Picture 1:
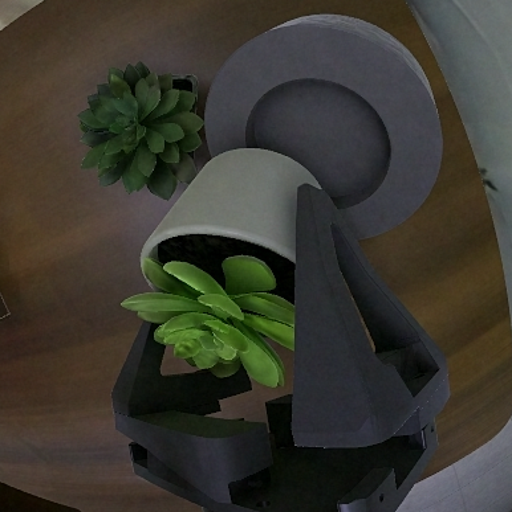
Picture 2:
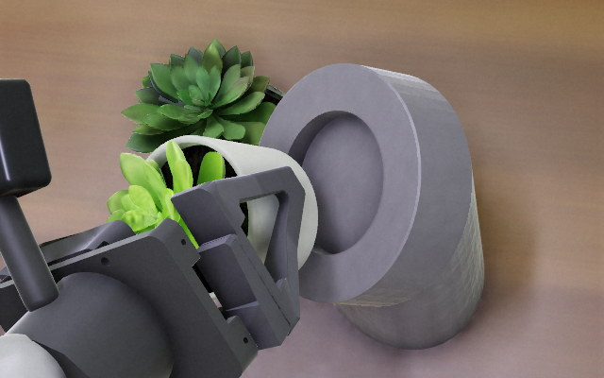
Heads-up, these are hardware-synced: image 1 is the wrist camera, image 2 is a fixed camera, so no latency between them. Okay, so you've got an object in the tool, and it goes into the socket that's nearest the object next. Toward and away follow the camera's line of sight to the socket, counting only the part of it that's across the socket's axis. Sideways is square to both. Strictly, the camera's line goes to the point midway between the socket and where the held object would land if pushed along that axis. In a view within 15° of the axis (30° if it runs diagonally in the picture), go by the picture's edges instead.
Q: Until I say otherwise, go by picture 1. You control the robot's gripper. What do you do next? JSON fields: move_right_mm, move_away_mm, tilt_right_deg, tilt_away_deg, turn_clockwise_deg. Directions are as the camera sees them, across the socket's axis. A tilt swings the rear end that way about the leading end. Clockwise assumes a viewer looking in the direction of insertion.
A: {"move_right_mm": 10.5, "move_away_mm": -32.6, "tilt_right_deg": -10, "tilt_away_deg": 1, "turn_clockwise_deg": 0}
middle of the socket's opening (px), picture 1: [314, 151]
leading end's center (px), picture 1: [259, 200]
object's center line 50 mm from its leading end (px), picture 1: [231, 293]
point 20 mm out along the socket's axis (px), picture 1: [302, 178]
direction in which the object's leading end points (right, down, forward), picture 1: [0.19, -0.61, 0.77]
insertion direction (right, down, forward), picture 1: [0.36, -0.54, 0.76]
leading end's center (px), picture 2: [267, 215]
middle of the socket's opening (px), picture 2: [331, 182]
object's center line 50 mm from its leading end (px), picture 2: [190, 219]
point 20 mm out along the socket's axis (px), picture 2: [297, 177]
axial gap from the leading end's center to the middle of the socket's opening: 7.8 mm
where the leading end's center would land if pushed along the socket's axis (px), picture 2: [279, 217]
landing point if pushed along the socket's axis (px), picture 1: [265, 191]

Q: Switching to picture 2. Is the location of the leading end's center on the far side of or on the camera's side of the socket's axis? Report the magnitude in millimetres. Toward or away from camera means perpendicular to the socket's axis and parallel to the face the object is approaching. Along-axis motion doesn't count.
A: far side, 29.3 mm

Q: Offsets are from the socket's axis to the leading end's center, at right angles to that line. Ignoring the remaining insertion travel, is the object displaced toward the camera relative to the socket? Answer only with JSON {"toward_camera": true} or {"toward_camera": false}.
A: {"toward_camera": false}
